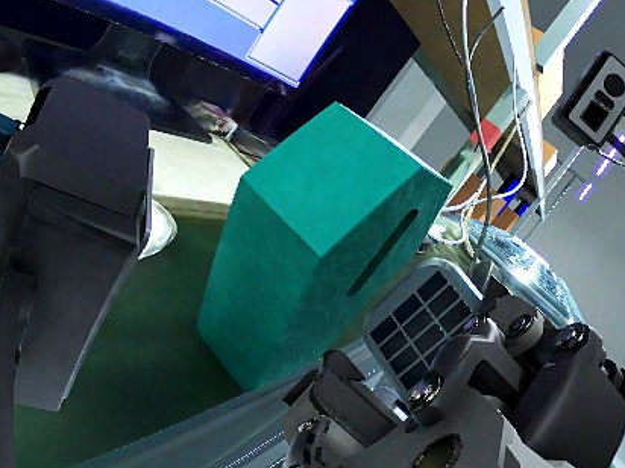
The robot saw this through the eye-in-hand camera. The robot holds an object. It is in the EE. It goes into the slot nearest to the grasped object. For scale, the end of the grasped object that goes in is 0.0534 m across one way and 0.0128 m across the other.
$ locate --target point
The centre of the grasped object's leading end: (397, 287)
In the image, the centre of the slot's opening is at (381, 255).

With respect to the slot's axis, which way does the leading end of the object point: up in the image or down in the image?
up
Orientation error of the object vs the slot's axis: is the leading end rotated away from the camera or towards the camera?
away
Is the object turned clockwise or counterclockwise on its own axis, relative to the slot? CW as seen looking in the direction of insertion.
clockwise
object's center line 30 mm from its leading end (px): (436, 341)
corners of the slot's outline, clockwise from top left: (411, 208), (421, 210), (355, 295), (341, 298)
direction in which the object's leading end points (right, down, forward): [-0.52, -0.71, 0.48]
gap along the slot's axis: 17.6 mm
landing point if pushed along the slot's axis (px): (370, 262)
